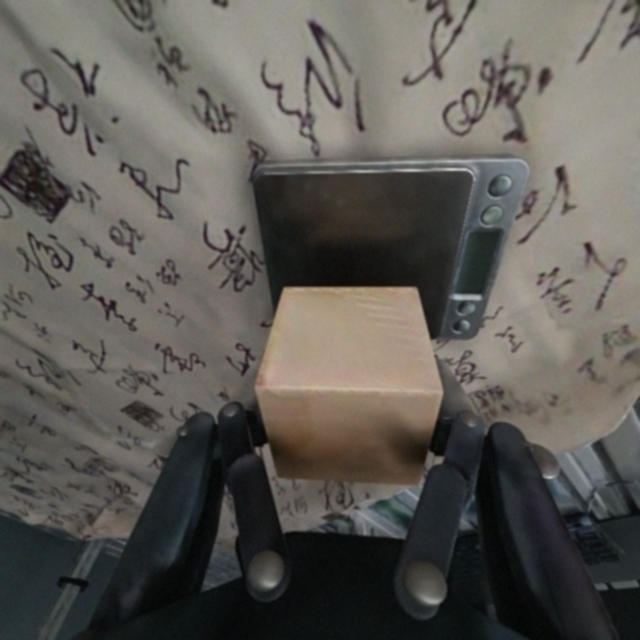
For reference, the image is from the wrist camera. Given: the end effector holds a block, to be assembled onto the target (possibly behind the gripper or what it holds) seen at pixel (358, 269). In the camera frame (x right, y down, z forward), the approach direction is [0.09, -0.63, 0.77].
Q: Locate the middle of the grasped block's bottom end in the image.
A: (349, 336)
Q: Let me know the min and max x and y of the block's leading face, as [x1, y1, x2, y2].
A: [283, 286, 417, 377]
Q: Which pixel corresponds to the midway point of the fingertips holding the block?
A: (348, 355)
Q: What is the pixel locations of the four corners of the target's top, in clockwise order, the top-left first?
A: (250, 172), (479, 167), (439, 341), (278, 337)
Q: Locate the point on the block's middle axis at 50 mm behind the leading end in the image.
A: (347, 421)
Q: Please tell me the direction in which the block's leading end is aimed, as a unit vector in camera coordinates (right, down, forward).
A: [0.08, -0.62, 0.78]
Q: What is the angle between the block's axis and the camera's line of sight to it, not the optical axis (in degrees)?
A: 41°
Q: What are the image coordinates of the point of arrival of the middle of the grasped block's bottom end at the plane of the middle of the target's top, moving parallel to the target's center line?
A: (350, 299)
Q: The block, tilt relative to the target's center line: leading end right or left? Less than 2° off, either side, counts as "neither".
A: neither
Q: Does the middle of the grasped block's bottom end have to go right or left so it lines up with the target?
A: right
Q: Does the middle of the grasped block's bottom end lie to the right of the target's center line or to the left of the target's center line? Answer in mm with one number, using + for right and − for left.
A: -4
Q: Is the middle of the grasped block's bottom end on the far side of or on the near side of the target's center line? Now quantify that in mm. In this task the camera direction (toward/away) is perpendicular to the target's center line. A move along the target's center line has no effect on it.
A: far side, 20 mm
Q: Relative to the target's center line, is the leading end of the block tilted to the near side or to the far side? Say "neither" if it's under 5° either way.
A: neither
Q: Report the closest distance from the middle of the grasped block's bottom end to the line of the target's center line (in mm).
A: 20 mm
